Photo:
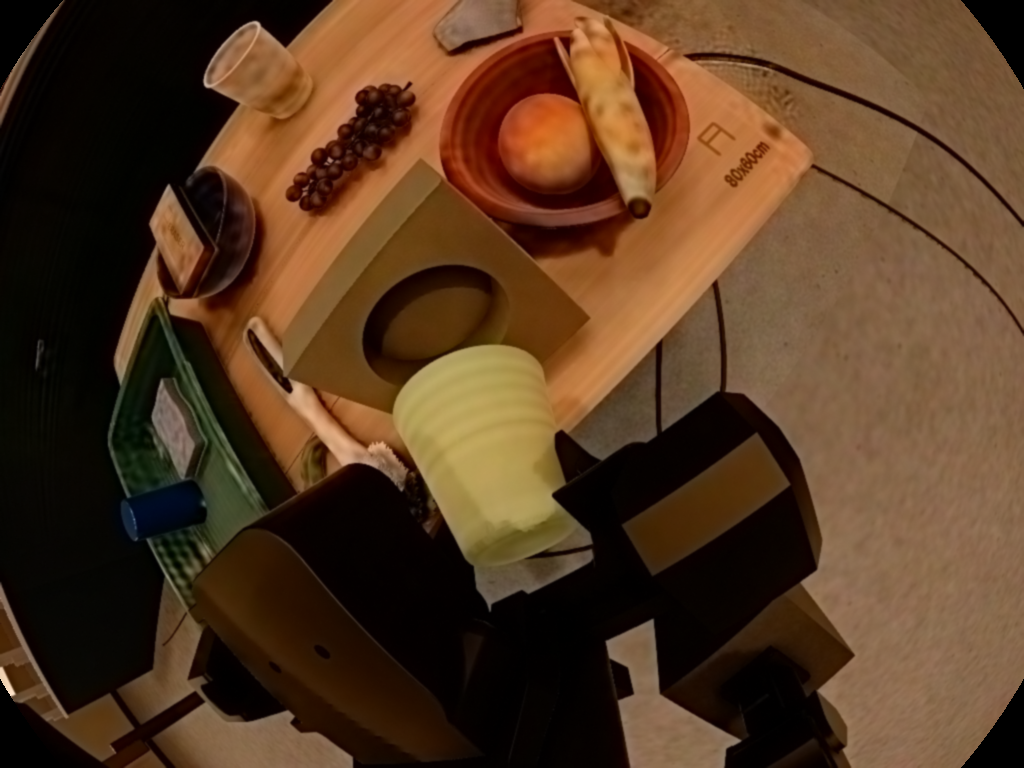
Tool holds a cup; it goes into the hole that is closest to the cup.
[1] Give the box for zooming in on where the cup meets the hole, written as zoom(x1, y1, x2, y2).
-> zoom(240, 170, 630, 560)
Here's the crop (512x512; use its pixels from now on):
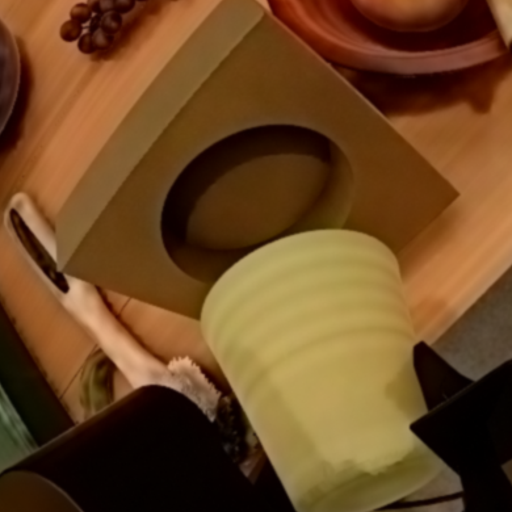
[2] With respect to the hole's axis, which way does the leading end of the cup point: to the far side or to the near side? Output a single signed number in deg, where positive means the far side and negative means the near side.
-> -1
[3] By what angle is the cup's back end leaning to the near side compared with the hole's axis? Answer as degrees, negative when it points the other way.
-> -1
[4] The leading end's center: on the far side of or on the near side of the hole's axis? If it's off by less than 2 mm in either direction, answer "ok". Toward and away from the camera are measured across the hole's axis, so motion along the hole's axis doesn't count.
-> far side
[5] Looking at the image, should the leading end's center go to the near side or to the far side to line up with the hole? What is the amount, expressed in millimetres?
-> near side, 20.6 mm
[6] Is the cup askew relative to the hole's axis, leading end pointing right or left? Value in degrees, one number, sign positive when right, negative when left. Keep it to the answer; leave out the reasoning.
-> +5
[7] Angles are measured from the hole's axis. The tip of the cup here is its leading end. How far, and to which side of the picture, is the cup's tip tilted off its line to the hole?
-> 5° to the right
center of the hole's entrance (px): (261, 214)
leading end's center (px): (302, 305)
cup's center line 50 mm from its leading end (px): (347, 417)
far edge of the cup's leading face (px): (326, 351)
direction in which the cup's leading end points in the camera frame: [-0.35, -0.73, 0.58]
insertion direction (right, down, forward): [-0.42, -0.69, 0.59]
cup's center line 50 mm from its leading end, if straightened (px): (357, 412)
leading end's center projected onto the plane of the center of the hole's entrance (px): (274, 247)
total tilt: 5 degrees
